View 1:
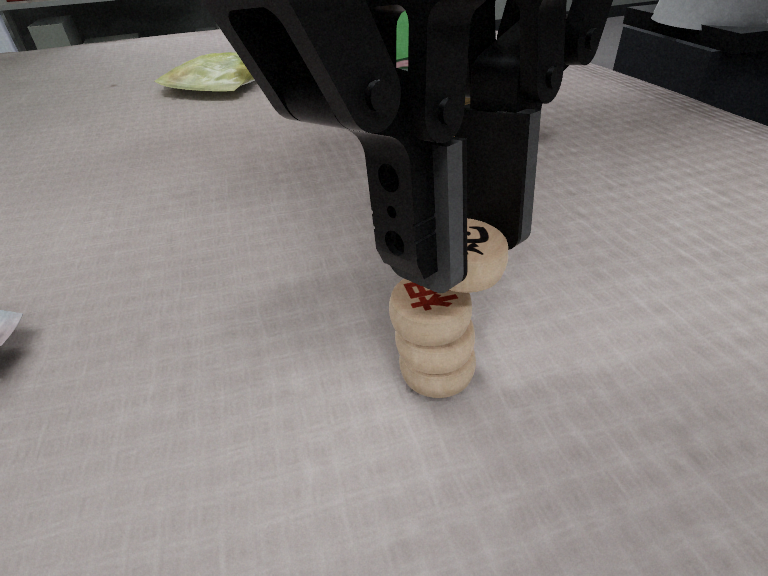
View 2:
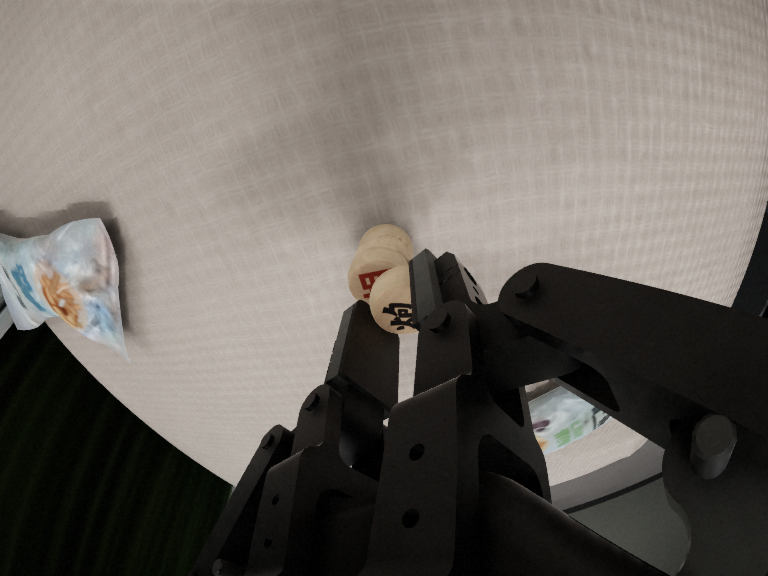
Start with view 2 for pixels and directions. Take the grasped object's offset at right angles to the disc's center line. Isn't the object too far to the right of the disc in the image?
Yes

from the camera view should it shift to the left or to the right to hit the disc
to the left

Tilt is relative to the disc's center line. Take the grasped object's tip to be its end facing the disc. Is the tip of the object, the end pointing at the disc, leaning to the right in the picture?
No

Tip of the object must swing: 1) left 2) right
2

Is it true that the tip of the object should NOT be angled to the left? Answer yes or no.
yes

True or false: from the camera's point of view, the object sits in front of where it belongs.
True
